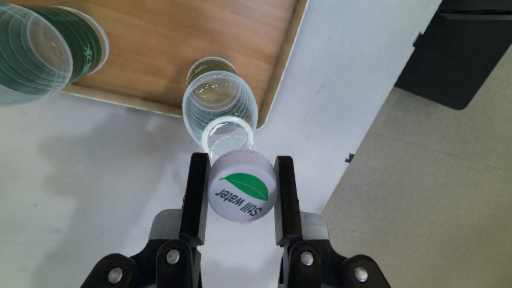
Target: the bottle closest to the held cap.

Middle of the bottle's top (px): (231, 153)
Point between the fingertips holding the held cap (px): (243, 162)
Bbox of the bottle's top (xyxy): [209, 134, 252, 172]
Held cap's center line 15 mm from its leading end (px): (242, 195)
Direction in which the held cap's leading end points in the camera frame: [-0.06, -0.40, 0.91]
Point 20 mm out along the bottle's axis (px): (236, 173)
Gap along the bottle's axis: 23 mm
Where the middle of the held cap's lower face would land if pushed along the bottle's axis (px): (236, 155)
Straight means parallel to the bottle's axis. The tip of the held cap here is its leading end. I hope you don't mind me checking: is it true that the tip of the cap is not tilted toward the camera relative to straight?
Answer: Yes
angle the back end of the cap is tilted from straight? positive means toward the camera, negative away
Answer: +6°
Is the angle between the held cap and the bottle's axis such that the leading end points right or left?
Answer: Right
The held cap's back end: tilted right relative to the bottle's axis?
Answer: No
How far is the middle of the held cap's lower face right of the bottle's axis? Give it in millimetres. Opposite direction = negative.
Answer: 2
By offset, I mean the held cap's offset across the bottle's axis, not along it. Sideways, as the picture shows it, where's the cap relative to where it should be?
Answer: Too far right
